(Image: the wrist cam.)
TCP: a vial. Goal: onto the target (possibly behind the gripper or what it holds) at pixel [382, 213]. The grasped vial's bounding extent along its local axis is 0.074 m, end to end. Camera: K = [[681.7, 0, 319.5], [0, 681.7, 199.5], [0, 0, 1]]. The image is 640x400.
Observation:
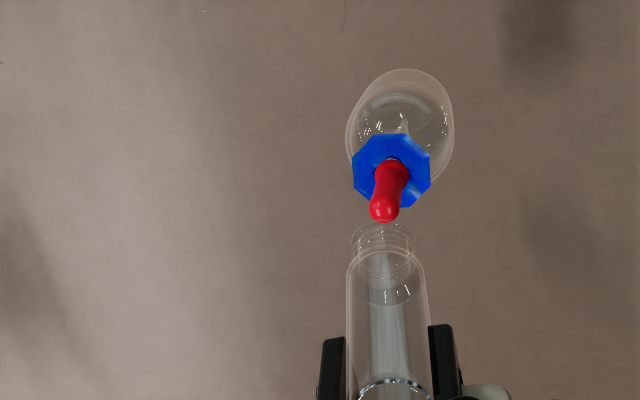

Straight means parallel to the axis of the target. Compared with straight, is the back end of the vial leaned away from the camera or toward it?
Away from the camera
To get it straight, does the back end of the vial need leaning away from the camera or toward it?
Toward the camera
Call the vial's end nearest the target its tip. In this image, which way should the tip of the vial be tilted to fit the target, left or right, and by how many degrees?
Right, 10 degrees
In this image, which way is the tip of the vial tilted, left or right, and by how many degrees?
Left, 10 degrees
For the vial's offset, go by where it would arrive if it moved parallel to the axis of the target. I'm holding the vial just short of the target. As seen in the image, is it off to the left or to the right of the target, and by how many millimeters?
To the right, 2.4 mm
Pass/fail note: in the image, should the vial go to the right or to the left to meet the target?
To the left
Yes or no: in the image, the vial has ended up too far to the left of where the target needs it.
No
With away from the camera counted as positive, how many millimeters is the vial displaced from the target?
-2.4 mm
